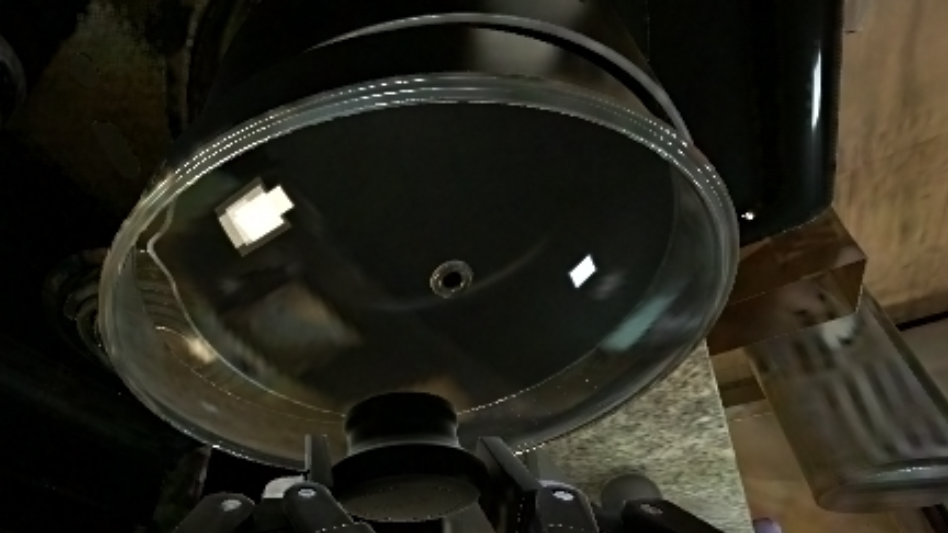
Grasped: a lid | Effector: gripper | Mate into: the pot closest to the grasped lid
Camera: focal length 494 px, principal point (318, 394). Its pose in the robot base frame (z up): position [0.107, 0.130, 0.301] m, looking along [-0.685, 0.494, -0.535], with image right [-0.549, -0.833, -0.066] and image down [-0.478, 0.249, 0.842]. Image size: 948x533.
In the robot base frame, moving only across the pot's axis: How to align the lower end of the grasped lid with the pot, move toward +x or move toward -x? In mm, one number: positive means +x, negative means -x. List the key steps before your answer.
Move to the right ≈ 8.5 mm, along [-0.41, -0.91, 0.00]
Move further from the camera ≈ 7.8 mm, along [-0.91, 0.41, 0.00]
x: 8.5 × -0.41 + 7.8 × -0.91 = -10.6 mm
Final answer: -10.6
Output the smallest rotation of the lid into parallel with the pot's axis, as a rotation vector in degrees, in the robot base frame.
[-2, 3, 0]
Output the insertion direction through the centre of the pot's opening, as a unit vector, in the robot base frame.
[0.00, 0.00, -1.00]
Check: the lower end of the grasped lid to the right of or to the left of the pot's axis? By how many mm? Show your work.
Leading end at (389, 309), pot at (409, 299)
Gap along the axis ≈ 12.0 mm
Pushed straight in, it lands at (388, 287)
Its miss has a component of 20.6 px to the left
Scale that way ≈ 2.42 px/mm
Offset = 20.6 / 2.42 = 8.5 mm
Final answer: left, 8.5 mm
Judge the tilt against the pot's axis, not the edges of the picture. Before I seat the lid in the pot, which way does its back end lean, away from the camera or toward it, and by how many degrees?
Away from the camera, by 2 degrees.
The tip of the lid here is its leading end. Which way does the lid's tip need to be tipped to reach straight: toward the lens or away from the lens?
Away from the lens, by 2°.
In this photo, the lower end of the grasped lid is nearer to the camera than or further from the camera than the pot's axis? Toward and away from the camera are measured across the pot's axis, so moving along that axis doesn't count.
nearer
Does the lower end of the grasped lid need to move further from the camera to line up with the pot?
yes
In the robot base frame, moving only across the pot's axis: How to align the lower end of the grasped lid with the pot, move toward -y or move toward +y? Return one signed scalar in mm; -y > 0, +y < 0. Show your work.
Move to the right ≈ 8.5 mm, along [-0.41, -0.91, 0.00]
Move further from the camera ≈ 7.8 mm, along [-0.91, 0.41, 0.00]
y: 8.5 × -0.91 + 7.8 × 0.41 = -4.5 mm
Final answer: 4.5
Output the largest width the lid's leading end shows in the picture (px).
552 px
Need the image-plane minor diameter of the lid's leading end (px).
387 px
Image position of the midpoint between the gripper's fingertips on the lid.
(399, 459)
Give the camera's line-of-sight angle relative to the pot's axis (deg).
47°
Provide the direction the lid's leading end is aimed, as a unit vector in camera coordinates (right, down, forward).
[0.00, -0.86, 0.51]
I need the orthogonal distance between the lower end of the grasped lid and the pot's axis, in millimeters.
11.5 mm
